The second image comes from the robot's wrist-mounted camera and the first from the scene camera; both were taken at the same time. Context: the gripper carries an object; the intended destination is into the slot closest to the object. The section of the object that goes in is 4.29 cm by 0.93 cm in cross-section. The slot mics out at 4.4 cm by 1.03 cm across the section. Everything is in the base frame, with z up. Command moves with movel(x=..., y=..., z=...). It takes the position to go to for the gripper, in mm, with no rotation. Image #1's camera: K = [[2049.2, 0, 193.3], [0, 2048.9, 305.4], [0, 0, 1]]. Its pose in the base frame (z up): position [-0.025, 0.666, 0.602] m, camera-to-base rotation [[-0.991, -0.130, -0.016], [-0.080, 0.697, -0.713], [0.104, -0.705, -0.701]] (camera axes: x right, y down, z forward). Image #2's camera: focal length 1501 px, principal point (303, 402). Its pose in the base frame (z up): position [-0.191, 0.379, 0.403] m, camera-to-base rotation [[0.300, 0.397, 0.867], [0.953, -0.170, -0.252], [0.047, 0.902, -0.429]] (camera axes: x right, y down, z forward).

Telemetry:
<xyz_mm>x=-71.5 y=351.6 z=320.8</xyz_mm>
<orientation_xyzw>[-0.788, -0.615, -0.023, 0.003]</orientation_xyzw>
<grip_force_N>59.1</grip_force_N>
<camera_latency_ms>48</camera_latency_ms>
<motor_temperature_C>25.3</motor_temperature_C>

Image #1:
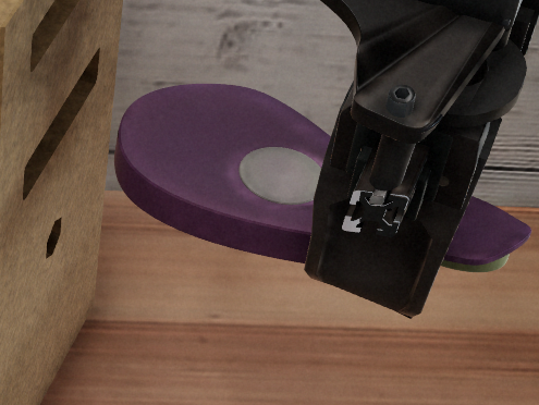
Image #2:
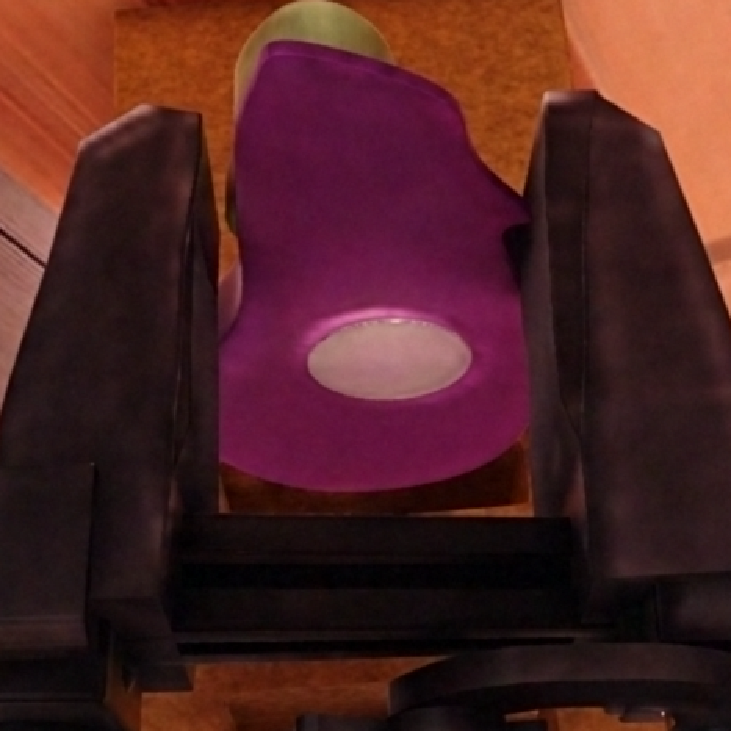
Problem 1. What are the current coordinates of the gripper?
x=-71.5 y=351.6 z=320.8
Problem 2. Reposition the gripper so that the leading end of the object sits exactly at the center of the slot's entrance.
movel(x=-59.0, y=349.3, z=318.5)
